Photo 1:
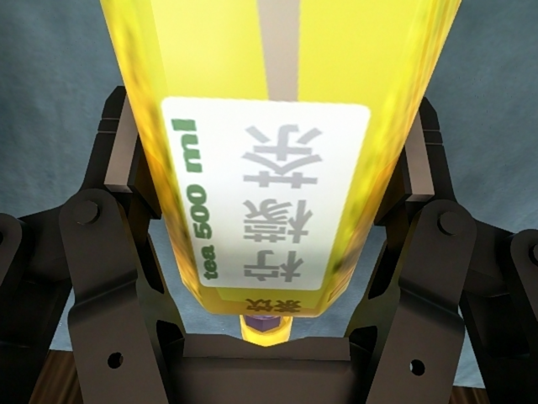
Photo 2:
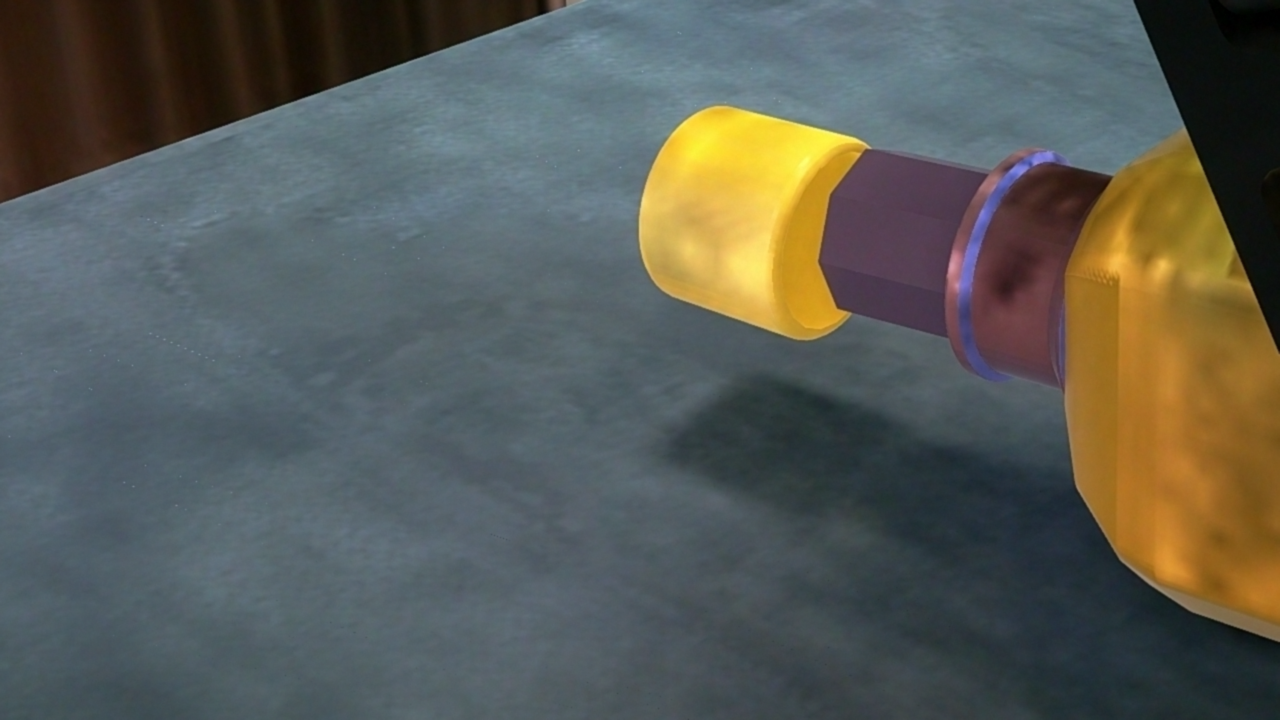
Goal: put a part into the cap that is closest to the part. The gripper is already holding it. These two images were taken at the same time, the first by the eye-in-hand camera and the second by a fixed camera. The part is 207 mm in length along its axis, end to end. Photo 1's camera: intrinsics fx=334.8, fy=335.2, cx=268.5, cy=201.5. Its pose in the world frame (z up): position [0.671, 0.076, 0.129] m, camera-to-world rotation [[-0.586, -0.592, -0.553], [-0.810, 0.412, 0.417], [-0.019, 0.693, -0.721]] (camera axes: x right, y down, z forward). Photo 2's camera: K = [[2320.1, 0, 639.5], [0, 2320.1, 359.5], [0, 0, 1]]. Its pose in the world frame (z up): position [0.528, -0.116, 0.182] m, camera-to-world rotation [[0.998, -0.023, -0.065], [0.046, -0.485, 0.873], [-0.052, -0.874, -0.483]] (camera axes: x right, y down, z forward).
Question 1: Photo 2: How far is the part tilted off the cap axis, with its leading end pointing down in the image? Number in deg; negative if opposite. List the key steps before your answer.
Leading end at (869,229)
50 mm back along its center line: (1190,311)
If it were straight, that would be at (1192,323)
The difference has a component of 11.1 px up in the image
At about 7.89 px/mm, that's 11.1 / 7.89 = 1.4 mm
Its back end leans asin(1.4 / 50) = 2° that way, so its leading end points down in the image
Final answer: 2
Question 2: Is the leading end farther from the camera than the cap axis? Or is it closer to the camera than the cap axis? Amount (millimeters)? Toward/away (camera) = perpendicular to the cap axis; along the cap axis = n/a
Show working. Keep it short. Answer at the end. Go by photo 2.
Photo 2: leading end at (869,229), cap at (835,241)
Photo 1: leading end at (263,309), cap at (266,310)
Let g be the gap along the axis, d the offset away from photo 2's camera, and s the offset downward in photo 2
s ≈ -2.9 mm
In photo 2 it looks 4.0 mm out along the axis: 0.85 g + 0.52 d = 4.0
In photo 1 it looks -1.8 mm across the axis (right is positive): -0.86 d + 0.51 s = -1.8
Solving: g = 4.5 mm, d = 0.4 mm
Final answer: farther, 0.4 mm
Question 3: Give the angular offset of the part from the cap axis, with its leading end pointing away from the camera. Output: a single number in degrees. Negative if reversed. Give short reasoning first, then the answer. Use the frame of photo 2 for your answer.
If it were straight, the part would be seen about 59° from end-on
It's seen about 57° from end-on
Its back end leans 59 - 57 = 2° closer to the camera, so its leading end points farther from the camera
Final answer: 2
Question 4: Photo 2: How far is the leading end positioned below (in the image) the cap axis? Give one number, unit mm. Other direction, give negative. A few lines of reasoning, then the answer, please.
Leading end at (869,229), cap at (835,241)
Gap along the axis ≈ 4.5 mm
Pushed straight in, it lands at (842,221)
Its miss has a component of 21.0 px up in the image
Scale that way ≈ 7.11 px/mm
Offset = 21.0 / 7.11 = 3.0 mm
Final answer: -3.0
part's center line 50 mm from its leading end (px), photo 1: (265,256)
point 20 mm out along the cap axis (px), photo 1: (267,290)
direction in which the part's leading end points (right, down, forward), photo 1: [-0.03, 0.69, 0.72]
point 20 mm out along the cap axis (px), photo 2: (955,277)
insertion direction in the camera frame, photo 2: [-0.77, -0.27, 0.58]
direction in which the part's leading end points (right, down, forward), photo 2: [-0.76, -0.24, 0.61]
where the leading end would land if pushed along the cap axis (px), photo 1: (263,314)
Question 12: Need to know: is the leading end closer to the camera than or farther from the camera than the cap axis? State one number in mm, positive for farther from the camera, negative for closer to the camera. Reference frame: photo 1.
-2.4
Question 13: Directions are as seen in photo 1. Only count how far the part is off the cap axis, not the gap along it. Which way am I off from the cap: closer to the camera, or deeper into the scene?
Closer to the camera.
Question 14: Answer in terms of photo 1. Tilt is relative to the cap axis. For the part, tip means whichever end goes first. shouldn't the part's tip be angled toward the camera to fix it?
yes
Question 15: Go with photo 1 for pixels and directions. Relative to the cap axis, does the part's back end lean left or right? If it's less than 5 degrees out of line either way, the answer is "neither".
neither
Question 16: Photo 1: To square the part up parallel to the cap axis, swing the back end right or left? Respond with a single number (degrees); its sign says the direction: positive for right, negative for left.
-1
